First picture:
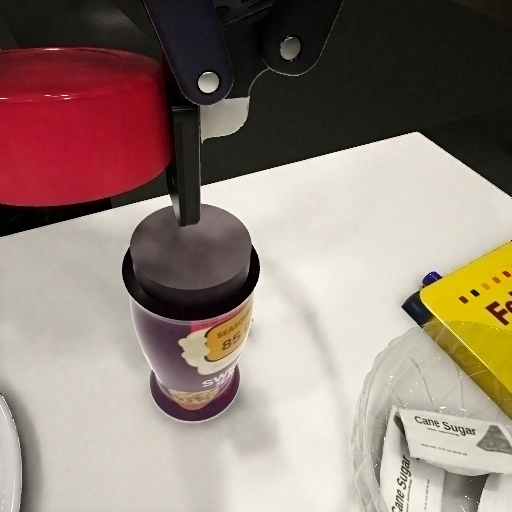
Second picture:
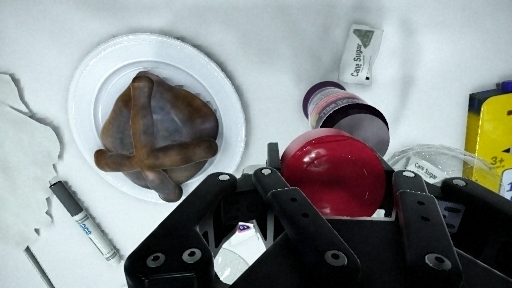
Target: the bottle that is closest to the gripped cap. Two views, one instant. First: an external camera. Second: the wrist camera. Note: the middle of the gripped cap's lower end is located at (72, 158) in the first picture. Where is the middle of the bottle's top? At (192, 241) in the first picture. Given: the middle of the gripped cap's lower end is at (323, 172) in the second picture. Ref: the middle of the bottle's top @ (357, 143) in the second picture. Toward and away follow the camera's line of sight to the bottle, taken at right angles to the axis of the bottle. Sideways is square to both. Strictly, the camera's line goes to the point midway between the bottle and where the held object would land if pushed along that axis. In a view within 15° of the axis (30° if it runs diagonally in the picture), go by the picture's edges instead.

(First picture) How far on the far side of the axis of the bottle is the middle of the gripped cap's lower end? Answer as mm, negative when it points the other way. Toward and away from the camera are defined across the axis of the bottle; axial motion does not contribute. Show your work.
The first picture: leading end at (72, 158), bottle at (192, 241)
The second picture: leading end at (323, 172), bottle at (357, 143)
Let g be the gap along the axis, d the offset away from the first picture's camera, and s the offset to the right in the first picture
s ≈ -30.2 mm
In the first picture it looks 21.7 mm out along the axis: 0.7 g + 0.71 d + 0.11 s = 21.7
In the second picture it looks 2.1 mm out along the axis: 0.49 g - 0.62 d + 0.62 s = 2.1
Solving: g = 38.8 mm, d = -3.0 mm
=> -3.0

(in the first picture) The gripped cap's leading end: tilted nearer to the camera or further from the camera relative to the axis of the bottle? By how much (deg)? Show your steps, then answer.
If it were straight, the gripped cap would be seen about 57° from end-on
It's seen about 68° from end-on
Its back end leans 68 - 57 = 11° further from the camera, so its leading end points nearer to the camera
=> nearer, 11°

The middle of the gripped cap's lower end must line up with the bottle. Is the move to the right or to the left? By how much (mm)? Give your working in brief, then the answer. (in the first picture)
Leading end at (72, 158), bottle at (192, 241)
Gap along the axis ≈ 38.9 mm
Pushed straight on, it lands at (101, 260)
Its miss has a component of 92.4 px to the left
Scale that way ≈ 3.06 px/mm
Offset = 92.4 / 3.06 = 30.2 mm
=> right, 30.2 mm

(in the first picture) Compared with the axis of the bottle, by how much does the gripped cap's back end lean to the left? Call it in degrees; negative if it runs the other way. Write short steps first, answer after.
Leading end at (72, 158)
20 mm back along its center line: (51, 73)
If it were straight, that would be at (50, 79)
The difference has a component of 0.8 px to the left
At about 4.95 px/mm, that's 0.8 / 4.95 = 0.2 mm
Its back end leans asin(0.2 / 20) = 1° that way, so its leading end points to the right
=> 1

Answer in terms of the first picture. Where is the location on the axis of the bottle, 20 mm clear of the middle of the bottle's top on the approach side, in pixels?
(190, 197)

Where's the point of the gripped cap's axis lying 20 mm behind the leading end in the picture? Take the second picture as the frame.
(332, 185)

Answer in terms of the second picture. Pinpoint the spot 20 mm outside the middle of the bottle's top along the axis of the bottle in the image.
(367, 156)

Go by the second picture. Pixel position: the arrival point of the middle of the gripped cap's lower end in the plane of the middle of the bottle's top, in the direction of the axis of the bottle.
(312, 144)
